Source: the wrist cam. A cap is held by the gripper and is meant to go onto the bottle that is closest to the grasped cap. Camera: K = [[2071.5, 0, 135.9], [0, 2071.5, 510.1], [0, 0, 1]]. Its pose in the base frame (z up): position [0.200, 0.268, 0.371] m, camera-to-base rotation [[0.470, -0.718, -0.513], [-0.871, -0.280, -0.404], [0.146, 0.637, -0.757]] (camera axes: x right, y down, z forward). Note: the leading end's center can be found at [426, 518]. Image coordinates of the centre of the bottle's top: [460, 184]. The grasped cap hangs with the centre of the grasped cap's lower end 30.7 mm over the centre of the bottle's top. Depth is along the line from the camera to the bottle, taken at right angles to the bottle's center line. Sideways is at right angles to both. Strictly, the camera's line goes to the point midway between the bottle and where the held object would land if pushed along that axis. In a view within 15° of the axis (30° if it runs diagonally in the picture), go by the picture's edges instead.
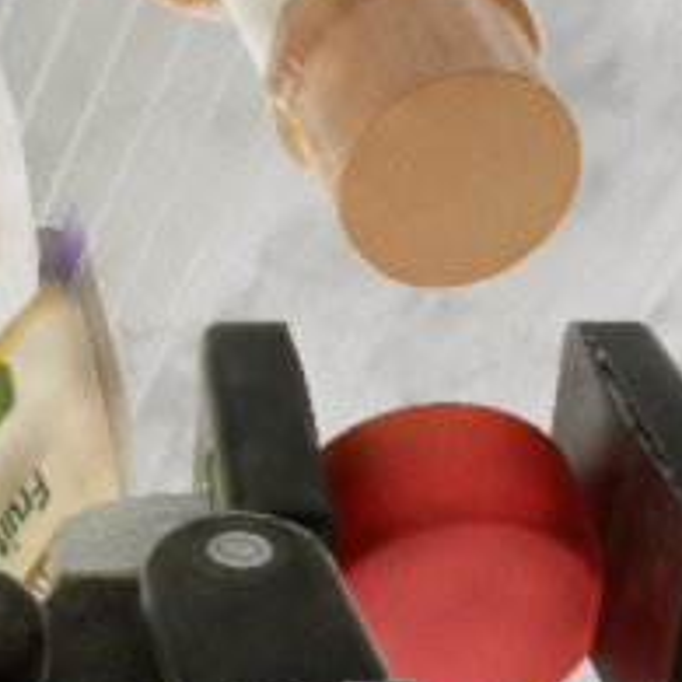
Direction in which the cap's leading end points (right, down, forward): [-0.03, -0.69, 0.72]
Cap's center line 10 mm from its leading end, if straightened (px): [458, 601]
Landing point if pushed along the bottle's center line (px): [342, 306]
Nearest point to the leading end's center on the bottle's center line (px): [564, 388]
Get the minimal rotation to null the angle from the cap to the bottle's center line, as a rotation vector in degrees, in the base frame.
[4, 6, 0]
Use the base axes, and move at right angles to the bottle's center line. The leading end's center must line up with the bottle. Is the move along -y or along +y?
-y
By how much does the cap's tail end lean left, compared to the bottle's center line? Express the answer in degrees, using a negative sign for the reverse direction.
7.8
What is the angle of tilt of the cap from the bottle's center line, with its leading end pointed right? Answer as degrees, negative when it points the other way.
7.8
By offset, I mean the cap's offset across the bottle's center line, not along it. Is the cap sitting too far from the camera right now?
Yes
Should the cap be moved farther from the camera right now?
No
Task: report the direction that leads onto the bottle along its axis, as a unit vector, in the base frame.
[0.00, 0.00, -1.00]
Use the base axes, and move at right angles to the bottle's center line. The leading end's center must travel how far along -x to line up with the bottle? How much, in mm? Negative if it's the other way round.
-15.4
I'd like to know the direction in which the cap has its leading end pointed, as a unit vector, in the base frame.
[0.11, -0.08, -0.99]
